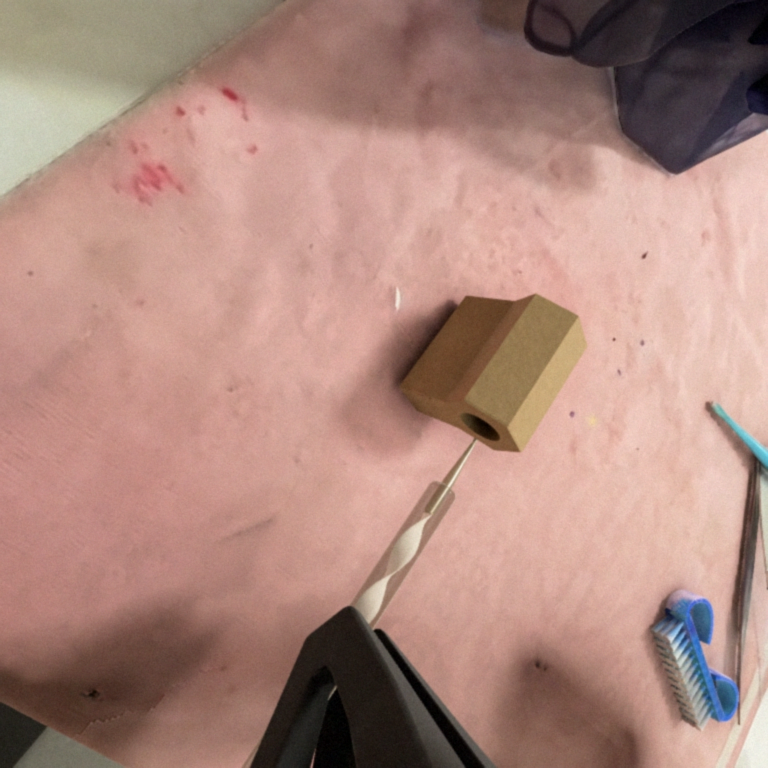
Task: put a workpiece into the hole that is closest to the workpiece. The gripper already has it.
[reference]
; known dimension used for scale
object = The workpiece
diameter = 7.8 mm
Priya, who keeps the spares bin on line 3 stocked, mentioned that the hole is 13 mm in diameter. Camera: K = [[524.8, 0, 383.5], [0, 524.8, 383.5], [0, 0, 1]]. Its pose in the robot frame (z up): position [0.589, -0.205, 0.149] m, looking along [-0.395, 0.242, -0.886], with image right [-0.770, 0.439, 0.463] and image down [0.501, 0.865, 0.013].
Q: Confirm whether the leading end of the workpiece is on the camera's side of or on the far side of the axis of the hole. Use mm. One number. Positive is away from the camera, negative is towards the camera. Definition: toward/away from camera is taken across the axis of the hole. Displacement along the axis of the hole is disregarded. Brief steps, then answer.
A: Leading end at [476, 438], hole at [479, 427]
Gap along the axis ≈ 4.9 mm
Pushed straight in, it lands at [486, 424]
Its miss has a component of 5.8 px towards the camera
Scale that way ≈ 1.17 px/mm
Offset = 5.8 / 1.17 = 5.0 mm
Final answer: -5.0
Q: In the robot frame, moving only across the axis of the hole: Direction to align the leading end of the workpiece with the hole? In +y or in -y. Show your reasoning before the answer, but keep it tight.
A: Move right ≈ -1.0 mm, along [-0.28, 0.78, 0.56]
Move away from the camera ≈ 5.0 mm, along [-0.19, 0.53, -0.83]
y: -1.0 × 0.78 + 5.0 × 0.53 = 1.9 mm
Final answer: +y
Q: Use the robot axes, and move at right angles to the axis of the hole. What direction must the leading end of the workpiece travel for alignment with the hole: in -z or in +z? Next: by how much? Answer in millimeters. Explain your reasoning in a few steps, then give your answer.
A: Move right ≈ -1.0 mm, along [-0.28, 0.78, 0.56]
Move away from the camera ≈ 5.0 mm, along [-0.19, 0.53, -0.83]
z: -1.0 × 0.56 + 5.0 × -0.83 = -4.7 mm
Final answer: -z, 4.7 mm
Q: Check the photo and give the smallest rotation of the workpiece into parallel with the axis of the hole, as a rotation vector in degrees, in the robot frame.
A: [-1, 3, 2]
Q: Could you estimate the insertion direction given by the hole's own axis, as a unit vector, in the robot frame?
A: [-0.94, -0.34, 0.00]
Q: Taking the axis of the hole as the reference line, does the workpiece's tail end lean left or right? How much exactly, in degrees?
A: 0 deg
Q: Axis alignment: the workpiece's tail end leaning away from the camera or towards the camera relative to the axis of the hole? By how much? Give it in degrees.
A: towards, 4 deg
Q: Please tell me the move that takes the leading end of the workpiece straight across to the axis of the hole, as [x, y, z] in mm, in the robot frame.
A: [-0.7, 1.8, -4.7]
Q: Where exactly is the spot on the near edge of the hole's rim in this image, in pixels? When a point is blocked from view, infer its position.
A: [483, 420]
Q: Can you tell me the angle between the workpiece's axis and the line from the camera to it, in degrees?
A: 68 deg
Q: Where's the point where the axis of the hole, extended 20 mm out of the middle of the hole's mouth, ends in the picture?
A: [441, 484]
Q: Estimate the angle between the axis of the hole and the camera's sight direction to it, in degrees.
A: 71 deg
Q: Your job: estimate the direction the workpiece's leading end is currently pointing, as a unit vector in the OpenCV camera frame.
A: [0.57, -0.74, 0.36]
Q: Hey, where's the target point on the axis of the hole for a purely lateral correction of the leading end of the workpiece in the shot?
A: [470, 440]
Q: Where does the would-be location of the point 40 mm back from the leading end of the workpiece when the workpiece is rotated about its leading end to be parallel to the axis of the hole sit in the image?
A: [393, 565]
